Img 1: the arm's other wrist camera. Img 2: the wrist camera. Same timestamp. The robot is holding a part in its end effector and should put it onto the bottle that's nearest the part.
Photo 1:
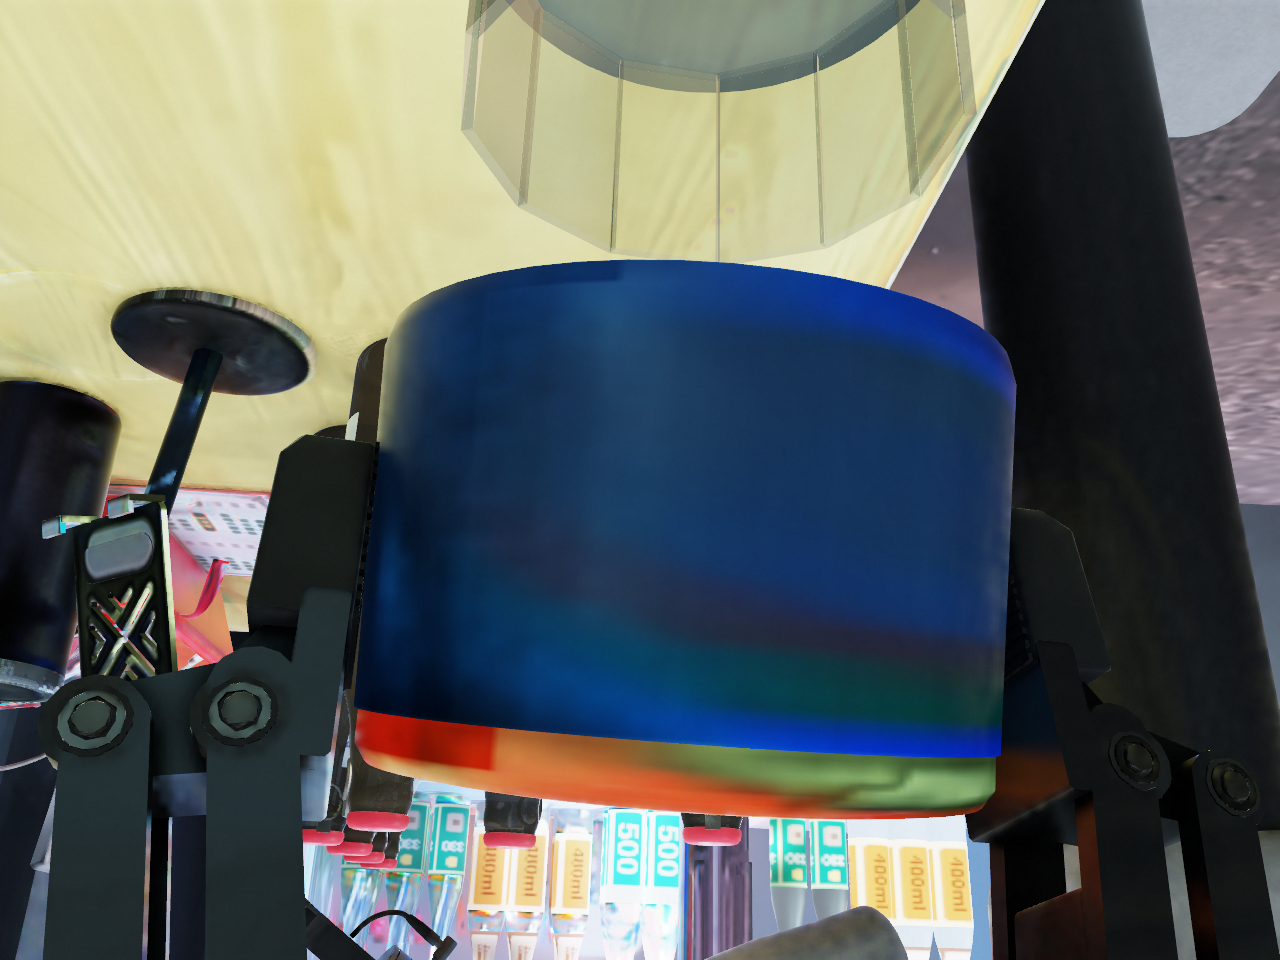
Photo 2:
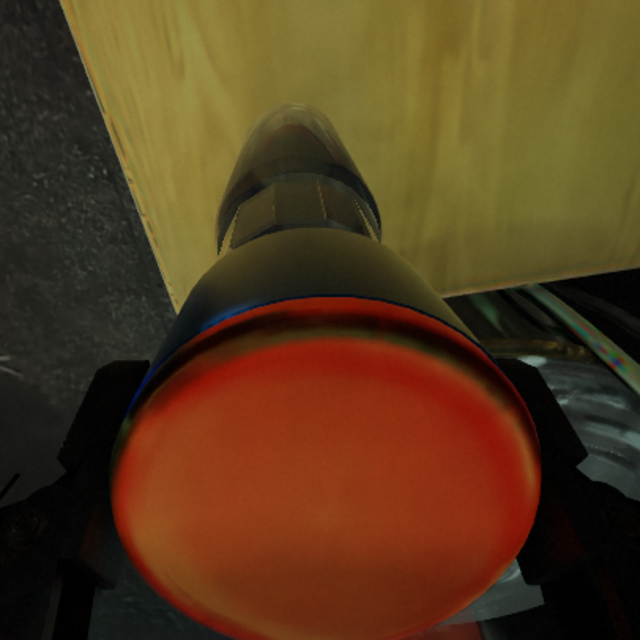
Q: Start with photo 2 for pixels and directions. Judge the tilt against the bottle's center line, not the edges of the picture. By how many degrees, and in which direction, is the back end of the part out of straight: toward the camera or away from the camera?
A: 12°, toward the camera

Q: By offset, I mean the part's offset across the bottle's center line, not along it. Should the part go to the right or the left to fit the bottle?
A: It should go to the left.

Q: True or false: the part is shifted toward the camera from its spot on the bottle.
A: True

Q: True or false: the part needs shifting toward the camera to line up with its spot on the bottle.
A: False
